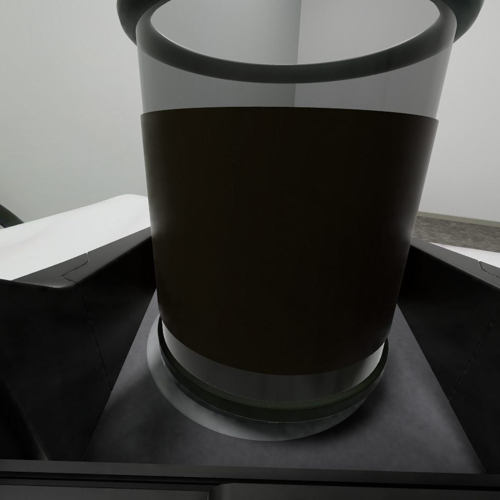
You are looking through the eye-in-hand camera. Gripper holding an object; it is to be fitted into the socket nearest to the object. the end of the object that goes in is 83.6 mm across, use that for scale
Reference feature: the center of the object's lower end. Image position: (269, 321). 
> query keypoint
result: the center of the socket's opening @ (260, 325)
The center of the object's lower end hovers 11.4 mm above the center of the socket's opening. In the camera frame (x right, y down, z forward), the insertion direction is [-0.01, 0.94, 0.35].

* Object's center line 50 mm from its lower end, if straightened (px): (275, 198)

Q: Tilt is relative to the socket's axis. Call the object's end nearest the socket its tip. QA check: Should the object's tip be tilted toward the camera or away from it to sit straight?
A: The tip should be tilted 3.8° away from the camera.
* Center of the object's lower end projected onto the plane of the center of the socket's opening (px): (267, 344)

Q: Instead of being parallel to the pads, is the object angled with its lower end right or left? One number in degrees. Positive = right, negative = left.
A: -0.6
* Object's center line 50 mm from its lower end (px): (276, 196)

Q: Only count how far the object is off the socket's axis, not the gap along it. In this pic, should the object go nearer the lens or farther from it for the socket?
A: Farther

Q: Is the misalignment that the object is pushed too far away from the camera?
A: No
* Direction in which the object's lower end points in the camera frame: [-0.03, 0.96, 0.29]
